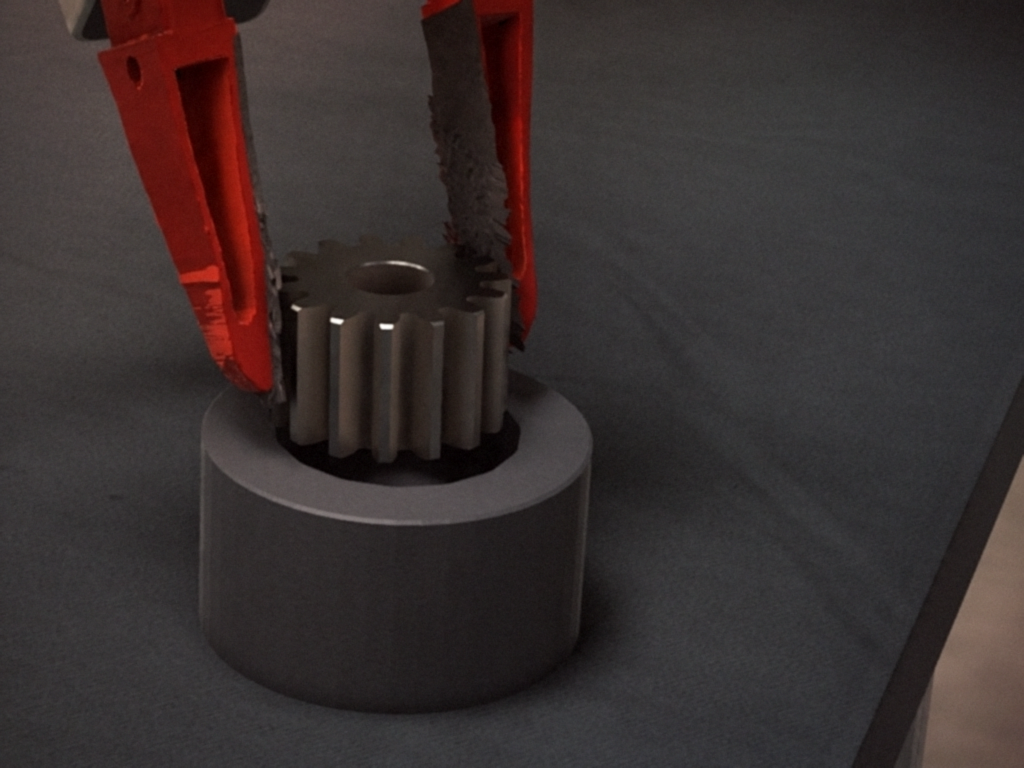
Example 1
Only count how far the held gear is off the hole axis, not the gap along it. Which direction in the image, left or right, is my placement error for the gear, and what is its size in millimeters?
Left, 2.1 mm
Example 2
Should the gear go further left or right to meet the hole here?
right
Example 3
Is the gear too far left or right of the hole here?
left
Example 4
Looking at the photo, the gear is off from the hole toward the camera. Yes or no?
No
